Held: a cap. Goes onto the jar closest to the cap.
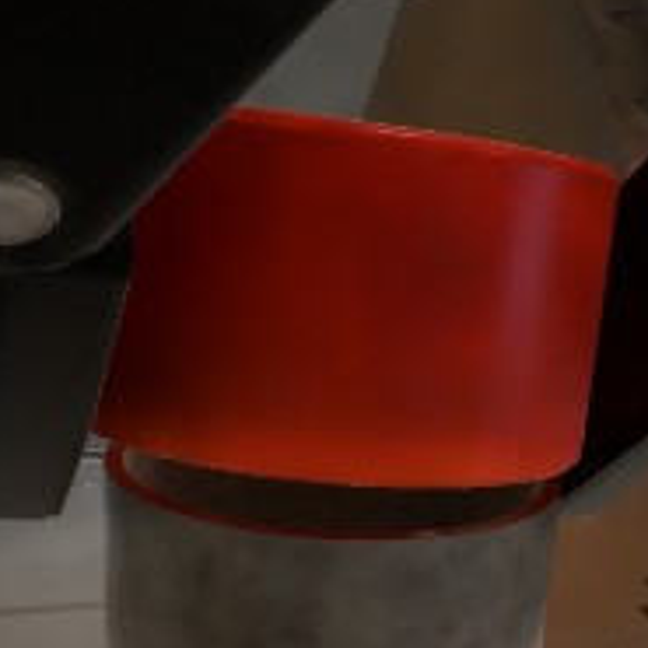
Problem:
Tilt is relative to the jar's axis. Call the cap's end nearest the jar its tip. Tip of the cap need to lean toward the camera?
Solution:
No
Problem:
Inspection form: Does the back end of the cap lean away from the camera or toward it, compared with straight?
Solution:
The back end leans 4° away from the camera.
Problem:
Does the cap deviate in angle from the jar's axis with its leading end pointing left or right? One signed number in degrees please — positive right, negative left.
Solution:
-2
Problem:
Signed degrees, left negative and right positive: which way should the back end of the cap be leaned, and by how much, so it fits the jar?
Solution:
-2°
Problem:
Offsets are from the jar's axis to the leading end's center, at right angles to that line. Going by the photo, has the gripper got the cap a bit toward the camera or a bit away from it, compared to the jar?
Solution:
A bit away from the camera, 2.2 mm.
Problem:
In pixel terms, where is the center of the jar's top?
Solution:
(339, 460)
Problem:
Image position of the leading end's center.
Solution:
(332, 425)
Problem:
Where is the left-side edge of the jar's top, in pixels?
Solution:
(105, 446)
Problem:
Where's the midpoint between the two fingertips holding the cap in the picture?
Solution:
(297, 430)
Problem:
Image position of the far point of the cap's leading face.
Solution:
(334, 386)
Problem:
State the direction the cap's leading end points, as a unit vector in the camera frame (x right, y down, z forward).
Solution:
[-0.12, 0.97, 0.23]
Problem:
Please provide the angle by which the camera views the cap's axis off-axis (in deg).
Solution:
79
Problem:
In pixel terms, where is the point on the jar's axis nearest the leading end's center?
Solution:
(340, 432)
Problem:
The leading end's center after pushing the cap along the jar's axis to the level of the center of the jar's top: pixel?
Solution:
(330, 452)
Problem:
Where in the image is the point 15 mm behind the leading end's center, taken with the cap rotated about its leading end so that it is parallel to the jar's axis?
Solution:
(342, 246)
